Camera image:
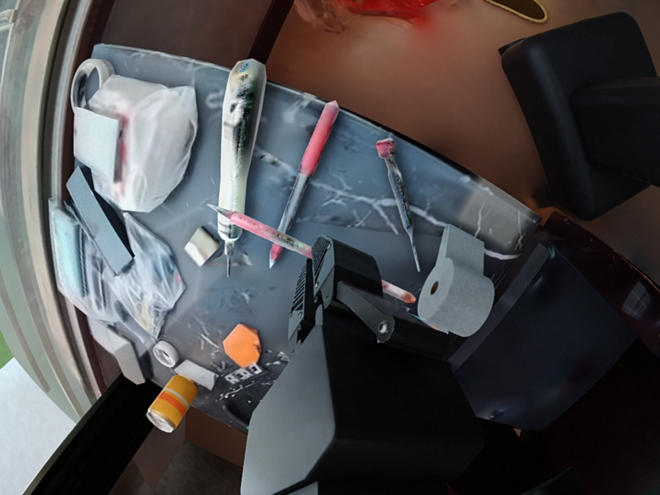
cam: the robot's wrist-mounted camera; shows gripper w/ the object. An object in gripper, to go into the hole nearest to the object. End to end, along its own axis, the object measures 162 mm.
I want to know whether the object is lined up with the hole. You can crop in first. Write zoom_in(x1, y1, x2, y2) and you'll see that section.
zoom_in(380, 260, 480, 360)
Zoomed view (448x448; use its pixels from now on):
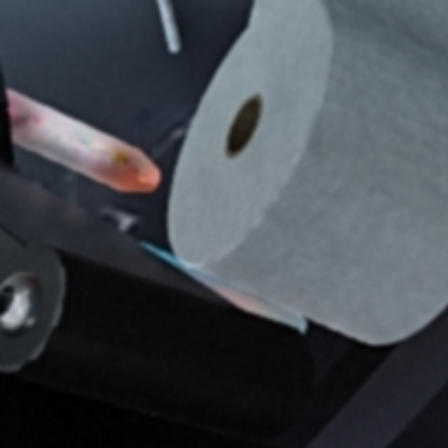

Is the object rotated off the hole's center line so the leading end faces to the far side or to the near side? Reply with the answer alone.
far side

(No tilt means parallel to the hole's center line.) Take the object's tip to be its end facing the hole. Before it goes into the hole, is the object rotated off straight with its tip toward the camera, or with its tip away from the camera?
It's rotated with its tip away from the camera.

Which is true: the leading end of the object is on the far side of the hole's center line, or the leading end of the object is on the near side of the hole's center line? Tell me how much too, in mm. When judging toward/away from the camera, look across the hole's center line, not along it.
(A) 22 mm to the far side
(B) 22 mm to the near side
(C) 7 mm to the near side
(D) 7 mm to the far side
C

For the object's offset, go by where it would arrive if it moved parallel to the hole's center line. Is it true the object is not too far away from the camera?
Yes

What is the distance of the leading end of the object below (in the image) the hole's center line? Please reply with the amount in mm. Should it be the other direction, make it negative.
15

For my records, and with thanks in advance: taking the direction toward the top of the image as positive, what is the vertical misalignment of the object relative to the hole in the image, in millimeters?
-15 mm

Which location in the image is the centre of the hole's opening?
(243, 125)

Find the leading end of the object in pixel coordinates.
(152, 180)

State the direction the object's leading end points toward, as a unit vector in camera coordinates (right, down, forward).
[0.89, 0.42, 0.17]

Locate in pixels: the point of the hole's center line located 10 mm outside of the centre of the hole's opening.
(195, 103)

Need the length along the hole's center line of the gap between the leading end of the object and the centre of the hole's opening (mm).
13

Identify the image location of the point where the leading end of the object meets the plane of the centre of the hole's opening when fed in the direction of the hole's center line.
(220, 210)

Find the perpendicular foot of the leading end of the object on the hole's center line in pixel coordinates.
(178, 95)

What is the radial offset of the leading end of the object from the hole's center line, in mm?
16
